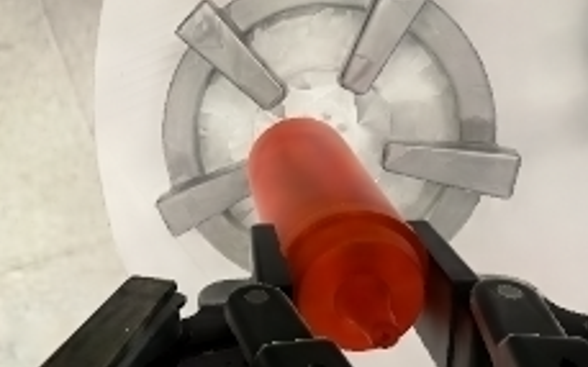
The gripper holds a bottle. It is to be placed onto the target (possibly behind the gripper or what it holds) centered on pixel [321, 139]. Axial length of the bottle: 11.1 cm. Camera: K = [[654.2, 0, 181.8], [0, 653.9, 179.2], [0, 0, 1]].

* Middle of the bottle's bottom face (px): (298, 166)
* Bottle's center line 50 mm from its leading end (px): (324, 216)
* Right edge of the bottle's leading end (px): (349, 165)
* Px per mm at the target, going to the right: 2.6
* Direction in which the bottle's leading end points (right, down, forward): [0.02, -0.30, 0.95]
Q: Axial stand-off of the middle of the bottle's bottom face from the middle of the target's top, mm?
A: Hard to tell when looking along the axis: probably 12 to 40 mm. A side view would help.
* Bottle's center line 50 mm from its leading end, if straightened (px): (292, 203)
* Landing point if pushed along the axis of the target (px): (301, 147)
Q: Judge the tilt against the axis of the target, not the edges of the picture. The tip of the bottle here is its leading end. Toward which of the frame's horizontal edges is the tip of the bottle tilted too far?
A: Toward the top edge
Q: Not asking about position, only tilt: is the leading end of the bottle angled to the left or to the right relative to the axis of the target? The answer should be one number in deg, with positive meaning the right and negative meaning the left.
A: -10
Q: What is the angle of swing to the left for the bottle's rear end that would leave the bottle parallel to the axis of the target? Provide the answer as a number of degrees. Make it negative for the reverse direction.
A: +10
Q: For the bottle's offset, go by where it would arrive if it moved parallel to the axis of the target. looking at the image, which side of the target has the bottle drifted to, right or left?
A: left
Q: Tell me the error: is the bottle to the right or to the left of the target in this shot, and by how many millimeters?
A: To the left, 8 millimeters
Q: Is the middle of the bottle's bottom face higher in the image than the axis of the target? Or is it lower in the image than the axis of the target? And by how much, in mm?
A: Lower, 3 mm
